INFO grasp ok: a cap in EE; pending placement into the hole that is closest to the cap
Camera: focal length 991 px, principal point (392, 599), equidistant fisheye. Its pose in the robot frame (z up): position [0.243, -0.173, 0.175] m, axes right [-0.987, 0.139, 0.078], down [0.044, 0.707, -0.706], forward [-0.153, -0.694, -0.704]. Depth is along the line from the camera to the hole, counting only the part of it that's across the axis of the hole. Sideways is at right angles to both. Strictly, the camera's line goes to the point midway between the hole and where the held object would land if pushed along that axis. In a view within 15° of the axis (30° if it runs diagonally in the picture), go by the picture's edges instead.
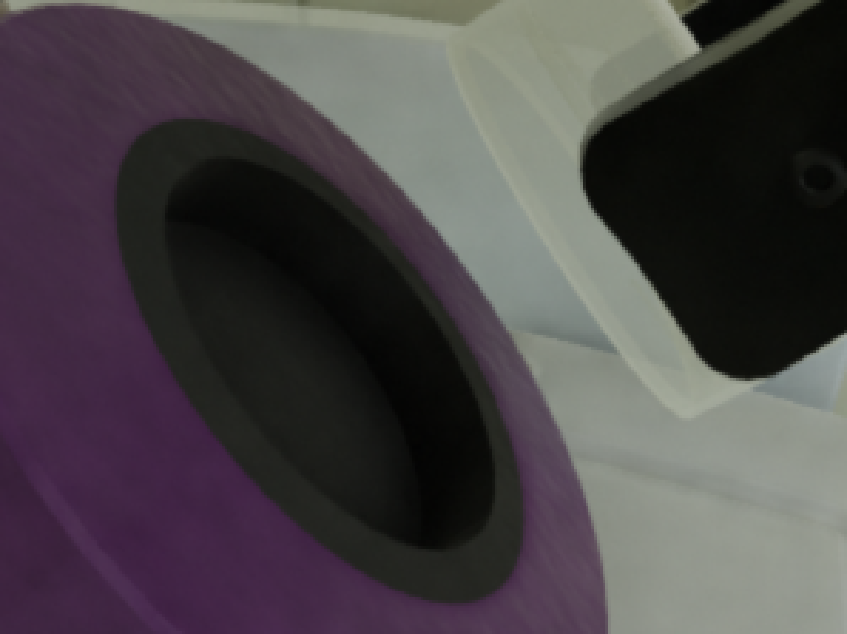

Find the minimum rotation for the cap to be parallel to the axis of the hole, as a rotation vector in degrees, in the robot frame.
[1, 3, 0]

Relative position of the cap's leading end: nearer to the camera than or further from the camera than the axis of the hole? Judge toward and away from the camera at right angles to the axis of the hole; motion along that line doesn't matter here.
further

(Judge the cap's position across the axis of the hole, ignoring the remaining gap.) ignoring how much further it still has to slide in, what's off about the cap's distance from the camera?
it's too far

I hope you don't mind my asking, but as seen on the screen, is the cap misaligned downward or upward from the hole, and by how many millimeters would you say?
Downward, 3.6 mm

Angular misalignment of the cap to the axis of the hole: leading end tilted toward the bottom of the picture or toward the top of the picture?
up

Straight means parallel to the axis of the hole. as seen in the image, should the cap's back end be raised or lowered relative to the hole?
it should be raised.

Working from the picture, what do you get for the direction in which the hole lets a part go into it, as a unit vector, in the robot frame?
[0.67, -0.16, -0.72]

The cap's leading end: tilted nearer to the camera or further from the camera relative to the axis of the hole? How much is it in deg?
nearer, 1 degree
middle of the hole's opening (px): (348, 340)
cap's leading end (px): (581, 220)
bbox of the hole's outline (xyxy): [165, 157, 494, 549]
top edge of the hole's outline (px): (209, 158)
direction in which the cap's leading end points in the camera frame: [-0.78, 0.39, 0.49]
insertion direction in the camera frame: [-0.74, 0.42, 0.52]
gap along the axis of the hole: 25.3 mm
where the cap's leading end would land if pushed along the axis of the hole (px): (387, 355)
